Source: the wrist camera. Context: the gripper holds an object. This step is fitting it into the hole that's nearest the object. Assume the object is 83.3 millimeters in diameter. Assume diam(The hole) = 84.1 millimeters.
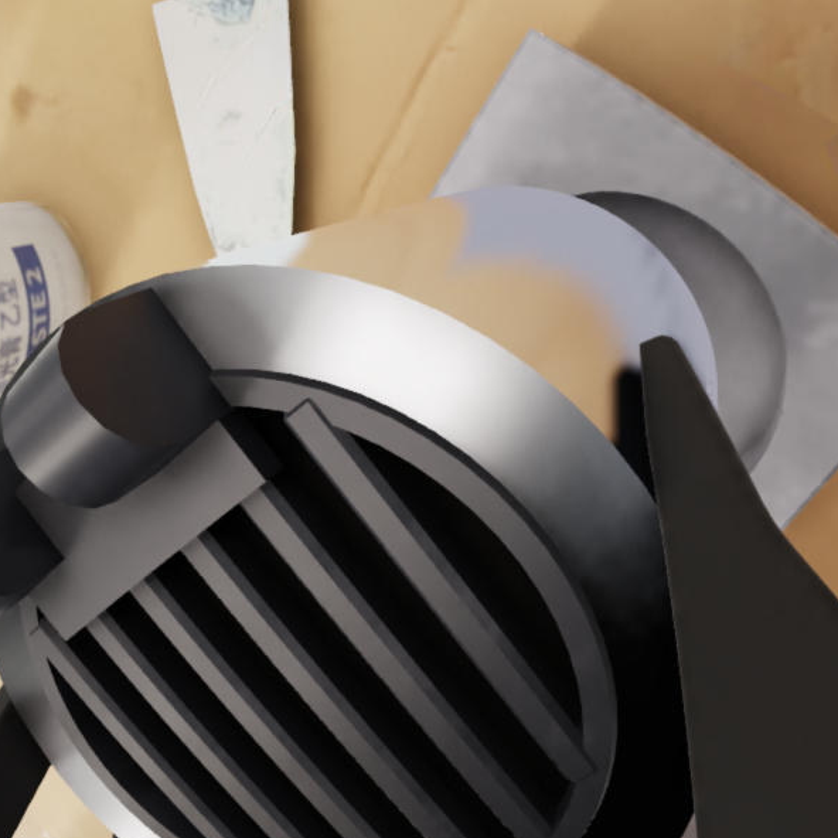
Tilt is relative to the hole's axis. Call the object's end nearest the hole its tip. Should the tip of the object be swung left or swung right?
It should be swung right.
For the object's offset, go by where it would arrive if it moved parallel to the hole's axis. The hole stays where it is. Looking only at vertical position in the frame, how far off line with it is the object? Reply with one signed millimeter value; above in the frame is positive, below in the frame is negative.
+1.8 mm
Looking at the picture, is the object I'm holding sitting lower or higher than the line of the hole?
higher
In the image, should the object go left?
No
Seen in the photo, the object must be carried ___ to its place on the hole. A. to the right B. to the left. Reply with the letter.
A
